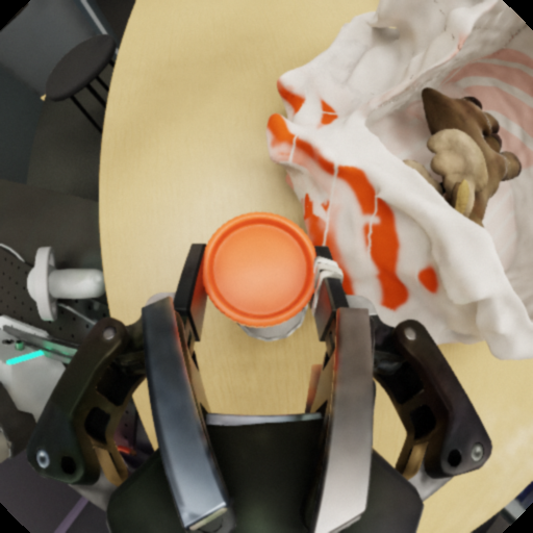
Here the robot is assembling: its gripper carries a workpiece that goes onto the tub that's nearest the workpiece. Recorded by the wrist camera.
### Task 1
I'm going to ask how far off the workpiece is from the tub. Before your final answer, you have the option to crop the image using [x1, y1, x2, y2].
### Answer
[170, 210, 380, 420]
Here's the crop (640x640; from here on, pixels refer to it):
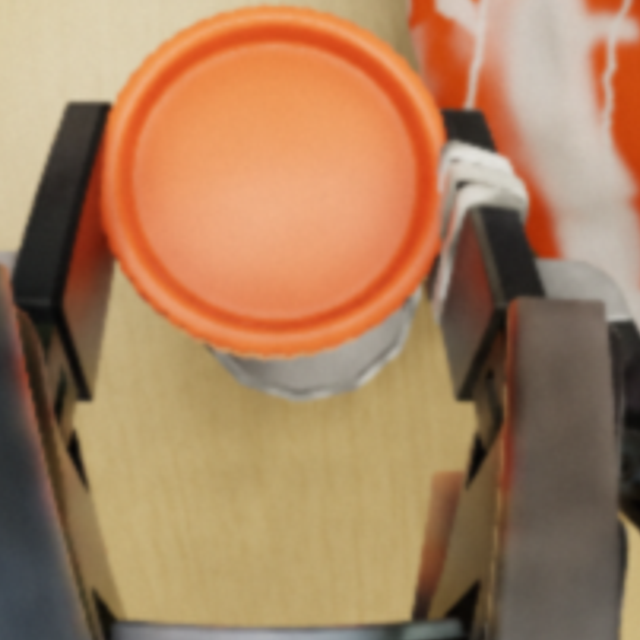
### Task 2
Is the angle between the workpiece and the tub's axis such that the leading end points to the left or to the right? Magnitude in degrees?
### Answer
left, 2°
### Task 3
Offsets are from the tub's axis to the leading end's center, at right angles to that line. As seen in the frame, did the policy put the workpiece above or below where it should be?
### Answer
Above
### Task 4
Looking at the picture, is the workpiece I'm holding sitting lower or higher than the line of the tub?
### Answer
higher
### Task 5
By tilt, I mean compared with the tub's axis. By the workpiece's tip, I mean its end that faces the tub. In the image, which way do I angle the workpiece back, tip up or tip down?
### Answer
Tip up
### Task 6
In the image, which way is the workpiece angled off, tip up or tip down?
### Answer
Tip down
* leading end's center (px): (274, 185)
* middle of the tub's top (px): (304, 288)
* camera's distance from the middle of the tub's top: 14.4 cm
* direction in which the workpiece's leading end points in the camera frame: [-0.05, 0.25, 0.97]
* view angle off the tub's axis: 8°
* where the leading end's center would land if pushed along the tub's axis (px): (276, 184)
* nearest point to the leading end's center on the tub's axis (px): (310, 317)
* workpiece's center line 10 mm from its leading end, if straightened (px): (273, 185)
